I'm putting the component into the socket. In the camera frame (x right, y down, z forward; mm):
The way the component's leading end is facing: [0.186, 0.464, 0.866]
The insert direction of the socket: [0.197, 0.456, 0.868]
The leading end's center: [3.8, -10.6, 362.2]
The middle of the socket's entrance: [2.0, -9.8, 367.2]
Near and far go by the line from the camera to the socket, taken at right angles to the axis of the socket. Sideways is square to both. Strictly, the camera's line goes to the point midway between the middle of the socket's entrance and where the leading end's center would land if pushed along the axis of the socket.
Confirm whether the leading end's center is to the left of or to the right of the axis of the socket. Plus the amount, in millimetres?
2.0 mm right

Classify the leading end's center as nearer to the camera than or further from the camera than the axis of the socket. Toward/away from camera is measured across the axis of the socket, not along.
Nearer

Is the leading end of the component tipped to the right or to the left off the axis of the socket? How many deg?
1° left
